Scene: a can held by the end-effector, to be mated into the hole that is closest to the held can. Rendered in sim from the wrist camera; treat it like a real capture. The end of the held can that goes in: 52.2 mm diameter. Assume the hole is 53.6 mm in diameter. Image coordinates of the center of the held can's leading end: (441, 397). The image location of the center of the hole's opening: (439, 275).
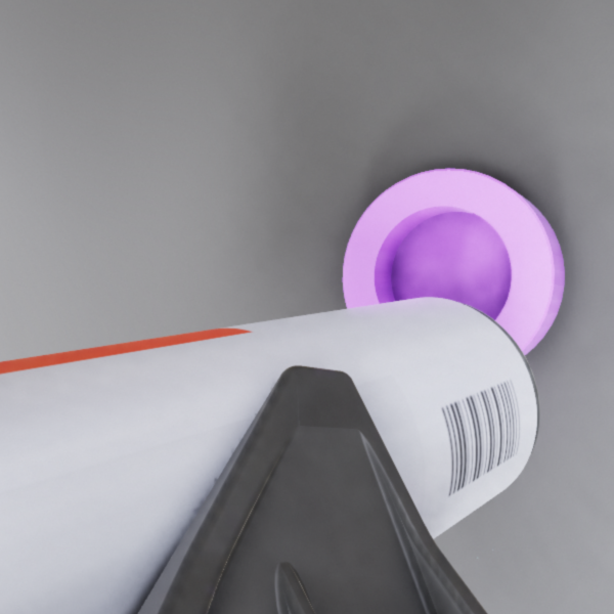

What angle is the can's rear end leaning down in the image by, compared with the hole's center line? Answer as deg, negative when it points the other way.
4
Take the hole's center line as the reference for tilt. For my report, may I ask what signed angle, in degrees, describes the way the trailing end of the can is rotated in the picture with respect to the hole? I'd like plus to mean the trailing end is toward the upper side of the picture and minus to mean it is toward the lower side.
-4°
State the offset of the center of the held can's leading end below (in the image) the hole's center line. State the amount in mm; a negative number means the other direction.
33.8
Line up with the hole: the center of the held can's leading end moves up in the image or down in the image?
up
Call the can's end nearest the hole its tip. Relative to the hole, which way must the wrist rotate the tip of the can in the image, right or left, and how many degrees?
Left, 13 degrees
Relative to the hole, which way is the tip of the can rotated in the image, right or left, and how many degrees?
Right, 13 degrees
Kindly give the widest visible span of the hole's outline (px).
140 px
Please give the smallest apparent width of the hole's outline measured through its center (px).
136 px
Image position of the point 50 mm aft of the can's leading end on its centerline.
(314, 446)
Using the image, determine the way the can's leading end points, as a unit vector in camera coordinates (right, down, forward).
[0.68, -0.08, 0.73]
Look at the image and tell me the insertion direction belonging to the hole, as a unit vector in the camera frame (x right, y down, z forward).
[0.51, 0.00, 0.86]
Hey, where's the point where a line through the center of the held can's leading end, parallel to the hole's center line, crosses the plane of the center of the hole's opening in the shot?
(507, 367)
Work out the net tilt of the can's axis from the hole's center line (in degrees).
13°
